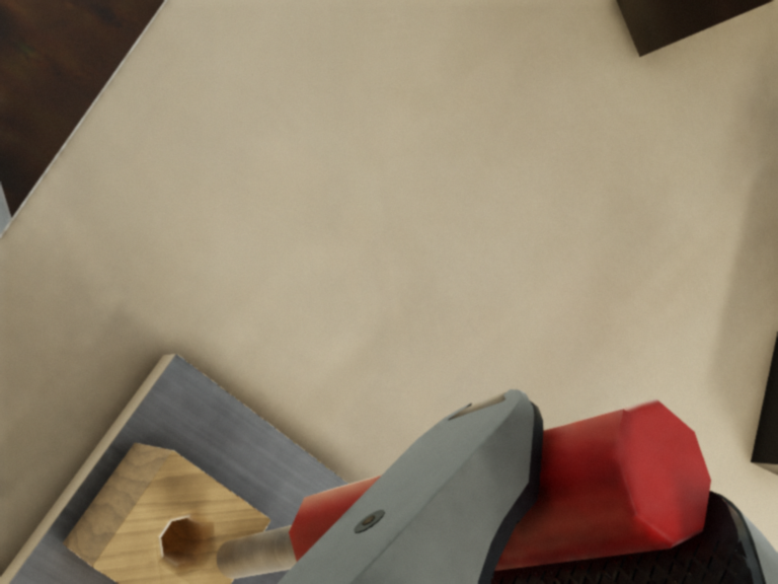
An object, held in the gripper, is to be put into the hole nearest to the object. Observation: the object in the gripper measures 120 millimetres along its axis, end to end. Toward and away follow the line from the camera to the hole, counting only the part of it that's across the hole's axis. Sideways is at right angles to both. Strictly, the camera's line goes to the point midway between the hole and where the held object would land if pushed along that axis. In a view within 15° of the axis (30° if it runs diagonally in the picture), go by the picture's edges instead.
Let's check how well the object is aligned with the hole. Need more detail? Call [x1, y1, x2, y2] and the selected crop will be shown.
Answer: [90, 354, 320, 584]
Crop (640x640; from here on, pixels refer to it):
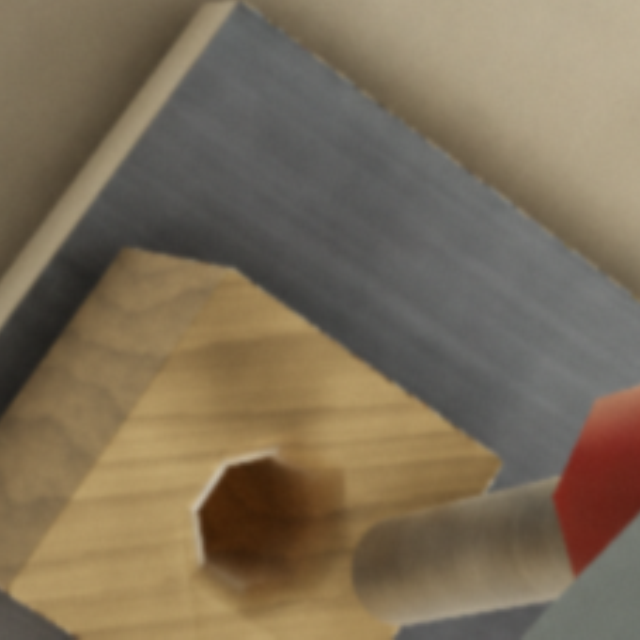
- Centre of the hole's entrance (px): x=267, y=523
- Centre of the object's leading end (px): x=395, y=571
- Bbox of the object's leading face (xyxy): [347, 516, 442, 626]
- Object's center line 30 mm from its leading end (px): x=590, y=531
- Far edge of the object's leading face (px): x=439, y=591
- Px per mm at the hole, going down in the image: 12.9
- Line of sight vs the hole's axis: 20°
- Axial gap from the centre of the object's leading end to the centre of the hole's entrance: 8 mm
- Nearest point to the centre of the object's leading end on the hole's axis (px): x=299, y=539
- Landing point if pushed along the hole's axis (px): x=361, y=554
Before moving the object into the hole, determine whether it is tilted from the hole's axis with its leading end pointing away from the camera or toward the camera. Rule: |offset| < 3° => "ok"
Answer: ok
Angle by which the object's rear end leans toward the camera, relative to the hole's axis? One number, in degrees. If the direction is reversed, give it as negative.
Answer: -1
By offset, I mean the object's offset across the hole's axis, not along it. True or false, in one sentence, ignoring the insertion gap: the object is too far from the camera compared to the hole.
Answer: True, it is too far from the camera.
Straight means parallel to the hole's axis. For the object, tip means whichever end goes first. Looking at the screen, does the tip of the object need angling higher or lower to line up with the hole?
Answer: Higher
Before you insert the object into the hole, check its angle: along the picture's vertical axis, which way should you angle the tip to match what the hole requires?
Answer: Up
